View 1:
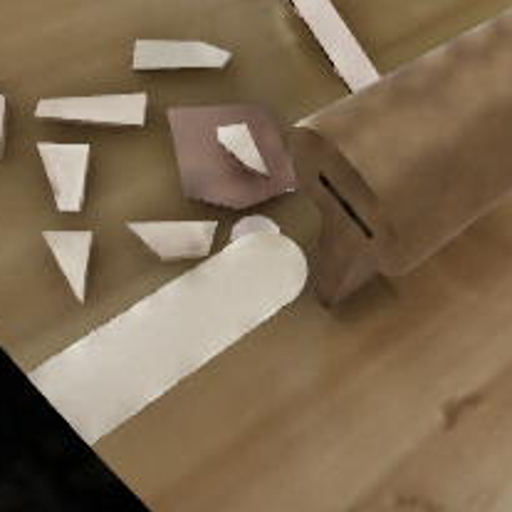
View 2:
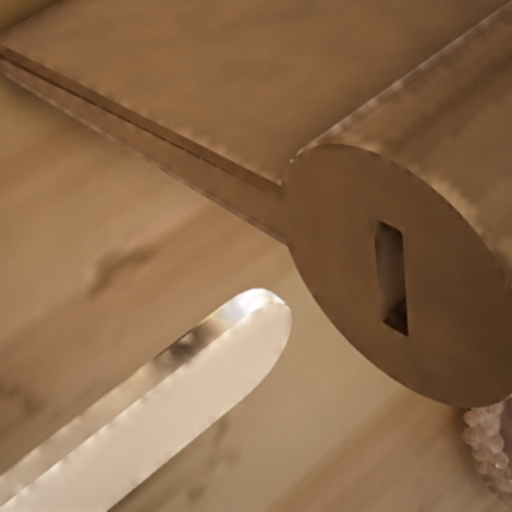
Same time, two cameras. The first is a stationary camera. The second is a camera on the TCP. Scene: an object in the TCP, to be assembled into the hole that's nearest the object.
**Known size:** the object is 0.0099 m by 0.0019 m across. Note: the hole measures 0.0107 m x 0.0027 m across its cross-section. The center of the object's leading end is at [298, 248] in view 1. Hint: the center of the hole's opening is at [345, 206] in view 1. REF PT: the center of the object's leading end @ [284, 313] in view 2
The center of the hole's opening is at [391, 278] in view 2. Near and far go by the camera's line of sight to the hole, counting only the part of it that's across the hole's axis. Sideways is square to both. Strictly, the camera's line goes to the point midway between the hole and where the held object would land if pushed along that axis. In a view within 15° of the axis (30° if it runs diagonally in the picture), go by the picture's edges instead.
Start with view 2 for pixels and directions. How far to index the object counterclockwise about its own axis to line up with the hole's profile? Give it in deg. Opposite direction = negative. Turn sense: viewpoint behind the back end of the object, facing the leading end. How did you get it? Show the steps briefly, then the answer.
Across its leading end, its midline runs from [274, 305] to [293, 320]
Matched to the hole, that would run from [275, 307] to [293, 319]
So it's rolled about 10° clockwise
Final answer: 10

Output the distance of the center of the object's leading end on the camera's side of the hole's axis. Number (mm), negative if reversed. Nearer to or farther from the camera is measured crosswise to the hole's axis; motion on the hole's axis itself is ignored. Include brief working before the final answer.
View 2: leading end at [284, 313], hole at [391, 278]
View 1: leading end at [298, 248], hole at [345, 206]
Let g be the gap along the axis, d the offset away from view 2's camera, and s the offset downward in view 2
s ≈ -3.0 mm
In view 2 it looks 7.5 mm out along the axis: 0.84 g + 0.53 d + 0.01 s = 7.5
In view 1 it looks 1.3 mm across the axis (down is positive): 0.93 d + 0.37 s = 1.3
Solving: g = 7.3 mm, d = 2.6 mm
Final answer: -2.6
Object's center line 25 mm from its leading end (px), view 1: [108, 376]
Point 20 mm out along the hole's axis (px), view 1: [204, 297]
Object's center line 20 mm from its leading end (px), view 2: [67, 484]
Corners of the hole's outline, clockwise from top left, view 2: [372, 216], [402, 231], [408, 337], [381, 321]
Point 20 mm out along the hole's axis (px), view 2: [191, 445]
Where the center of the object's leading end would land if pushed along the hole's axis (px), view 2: [351, 259]
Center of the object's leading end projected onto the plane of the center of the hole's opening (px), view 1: [344, 218]
